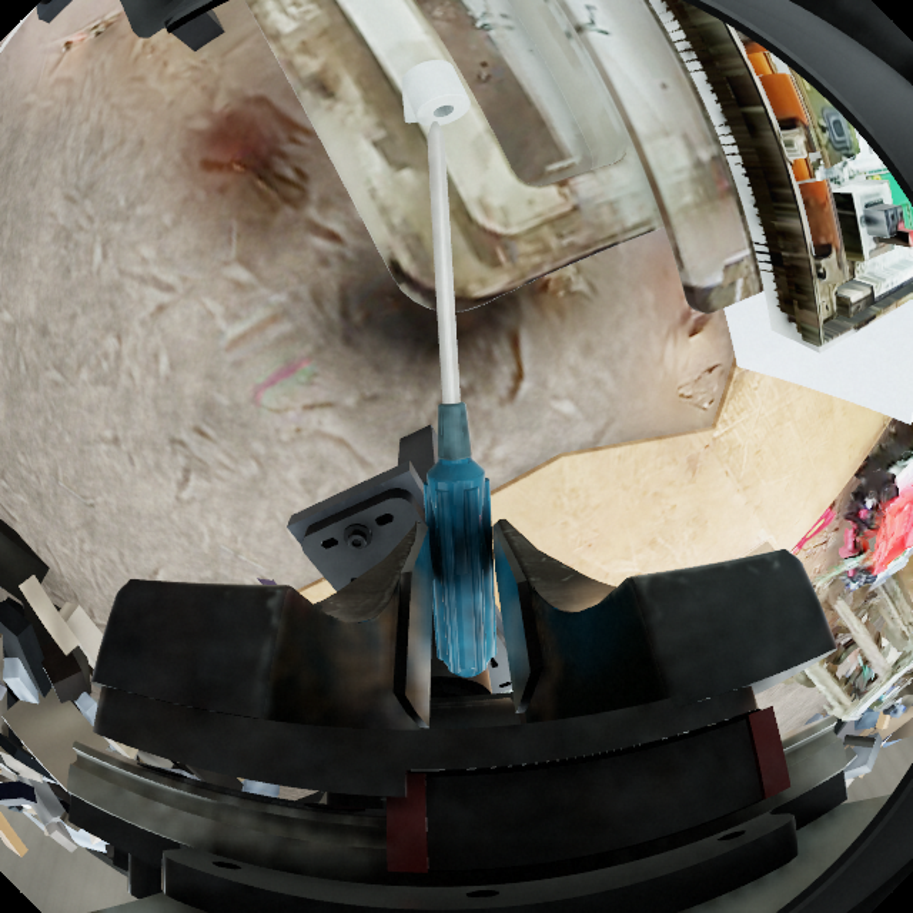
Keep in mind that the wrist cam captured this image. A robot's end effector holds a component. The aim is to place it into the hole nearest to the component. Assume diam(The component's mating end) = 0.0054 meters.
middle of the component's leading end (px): [434, 121]
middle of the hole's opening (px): [443, 111]
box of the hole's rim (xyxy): [433, 105, 454, 117]
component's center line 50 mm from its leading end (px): [442, 259]
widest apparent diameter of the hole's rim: 22 px
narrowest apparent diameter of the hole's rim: 10 px
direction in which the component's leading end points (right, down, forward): [-0.05, -0.97, -0.25]
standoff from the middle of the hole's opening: 0.32 cm
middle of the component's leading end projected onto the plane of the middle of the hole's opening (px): [431, 114]
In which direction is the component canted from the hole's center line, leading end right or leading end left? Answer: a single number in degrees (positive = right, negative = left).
15
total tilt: 16°
